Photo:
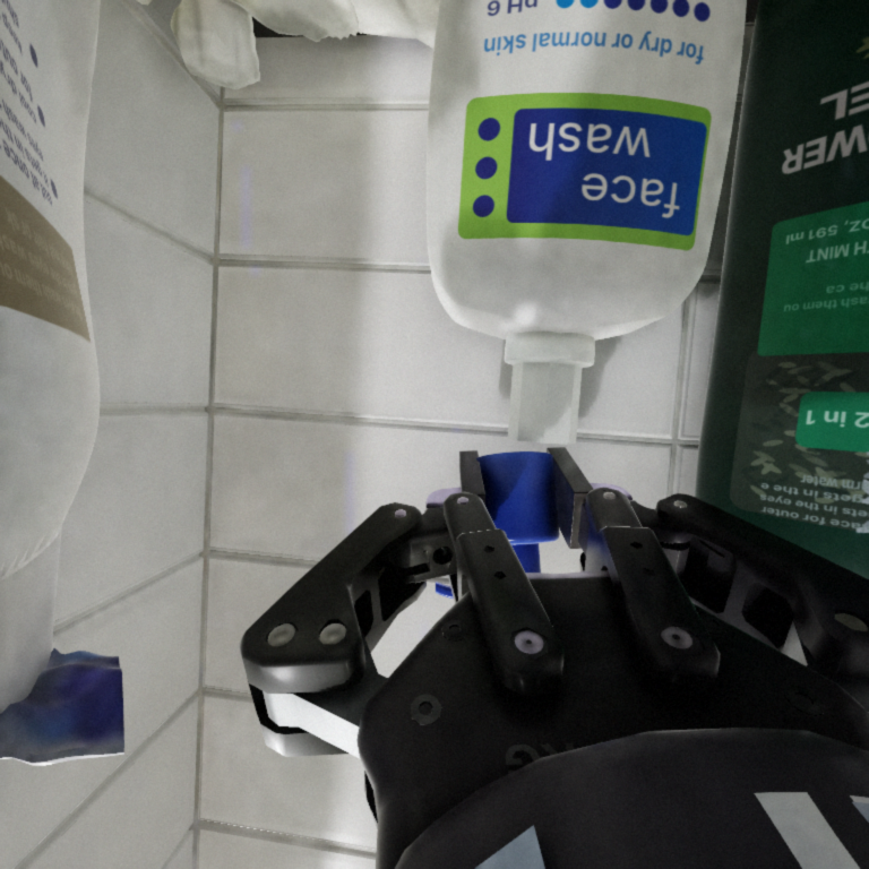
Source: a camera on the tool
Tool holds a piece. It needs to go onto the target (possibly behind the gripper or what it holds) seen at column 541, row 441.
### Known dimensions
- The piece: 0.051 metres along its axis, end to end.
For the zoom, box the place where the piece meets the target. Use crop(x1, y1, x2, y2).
crop(390, 420, 600, 630)
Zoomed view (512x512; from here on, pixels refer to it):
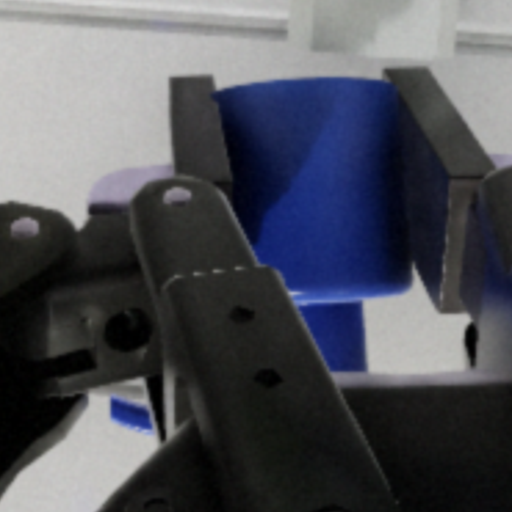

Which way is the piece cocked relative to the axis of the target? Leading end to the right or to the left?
Left

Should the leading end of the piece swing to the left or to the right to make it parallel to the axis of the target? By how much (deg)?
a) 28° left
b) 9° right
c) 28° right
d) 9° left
b

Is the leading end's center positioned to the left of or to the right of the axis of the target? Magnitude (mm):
Left, 10 mm

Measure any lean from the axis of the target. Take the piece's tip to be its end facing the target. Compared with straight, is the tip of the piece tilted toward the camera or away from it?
The tip is tilted 14° away from the camera.

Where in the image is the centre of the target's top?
(369, 51)

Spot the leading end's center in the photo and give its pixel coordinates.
(299, 92)

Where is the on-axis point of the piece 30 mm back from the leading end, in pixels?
(313, 288)

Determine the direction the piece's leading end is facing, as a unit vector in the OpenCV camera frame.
[-0.03, -0.98, 0.21]

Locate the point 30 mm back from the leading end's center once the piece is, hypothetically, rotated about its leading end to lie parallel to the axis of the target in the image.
(285, 280)

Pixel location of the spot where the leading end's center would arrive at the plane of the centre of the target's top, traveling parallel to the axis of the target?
(303, 46)

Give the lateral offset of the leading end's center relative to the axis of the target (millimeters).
10 mm
